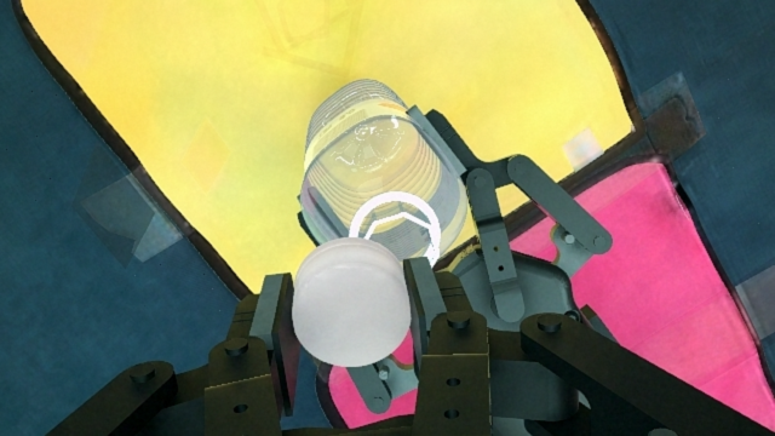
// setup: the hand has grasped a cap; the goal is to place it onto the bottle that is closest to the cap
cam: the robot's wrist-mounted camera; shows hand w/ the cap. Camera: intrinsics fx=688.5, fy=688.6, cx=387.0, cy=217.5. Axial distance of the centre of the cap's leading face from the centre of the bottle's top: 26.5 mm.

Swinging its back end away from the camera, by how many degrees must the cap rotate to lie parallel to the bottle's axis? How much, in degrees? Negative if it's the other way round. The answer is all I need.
-4.8
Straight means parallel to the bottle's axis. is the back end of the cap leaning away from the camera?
yes
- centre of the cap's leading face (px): x=350, y=287
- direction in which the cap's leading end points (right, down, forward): [-0.07, -0.39, 0.92]
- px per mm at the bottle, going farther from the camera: 2.9
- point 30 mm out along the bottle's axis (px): x=411, y=288
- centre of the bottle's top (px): x=399, y=251
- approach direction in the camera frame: [-0.10, -0.30, 0.95]
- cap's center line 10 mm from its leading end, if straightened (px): x=352, y=302
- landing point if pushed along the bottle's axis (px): x=346, y=255
